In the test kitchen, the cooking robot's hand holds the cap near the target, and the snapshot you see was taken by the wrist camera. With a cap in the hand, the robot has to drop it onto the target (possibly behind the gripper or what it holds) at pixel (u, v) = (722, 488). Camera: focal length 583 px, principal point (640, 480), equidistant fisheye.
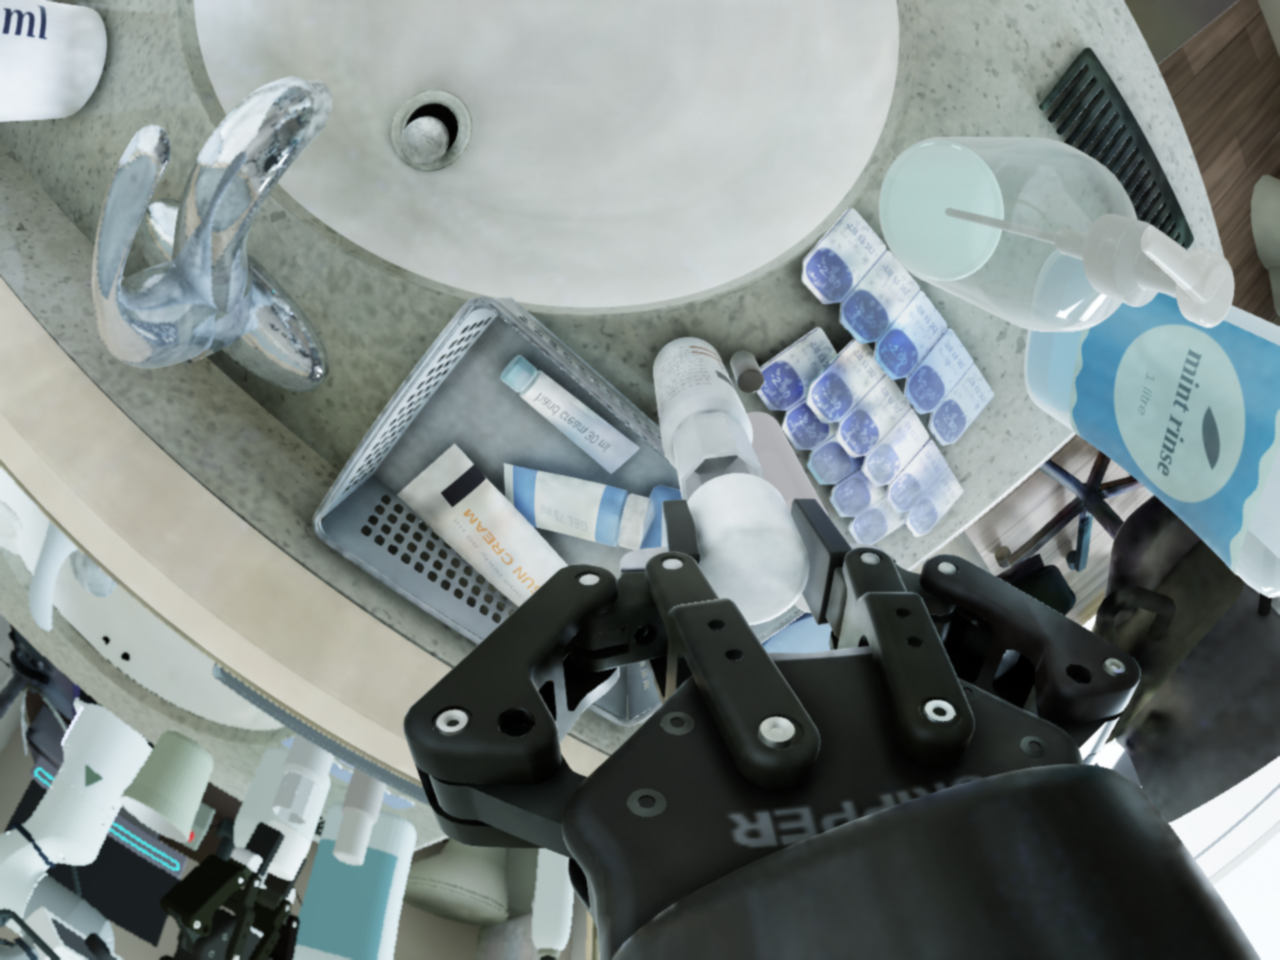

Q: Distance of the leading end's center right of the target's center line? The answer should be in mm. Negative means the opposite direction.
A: 0.4
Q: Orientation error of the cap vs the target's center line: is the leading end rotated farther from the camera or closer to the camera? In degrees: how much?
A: 8.1° farther
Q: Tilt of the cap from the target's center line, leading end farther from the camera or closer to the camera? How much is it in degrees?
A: 8.1° farther
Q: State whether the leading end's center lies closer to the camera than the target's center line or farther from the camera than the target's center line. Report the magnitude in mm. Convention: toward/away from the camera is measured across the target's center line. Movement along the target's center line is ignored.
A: 5.0 mm farther
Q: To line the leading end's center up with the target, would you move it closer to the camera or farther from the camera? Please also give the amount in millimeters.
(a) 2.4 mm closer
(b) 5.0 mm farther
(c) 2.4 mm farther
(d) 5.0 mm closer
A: d
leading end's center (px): (733, 521)
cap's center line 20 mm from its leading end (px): (743, 552)
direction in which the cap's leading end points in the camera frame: [0.00, -0.38, 0.93]
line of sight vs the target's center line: 32.5°
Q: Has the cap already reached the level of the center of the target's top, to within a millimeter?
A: no
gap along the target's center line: 12.2 mm
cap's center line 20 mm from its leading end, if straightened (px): (745, 560)
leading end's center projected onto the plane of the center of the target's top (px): (727, 500)
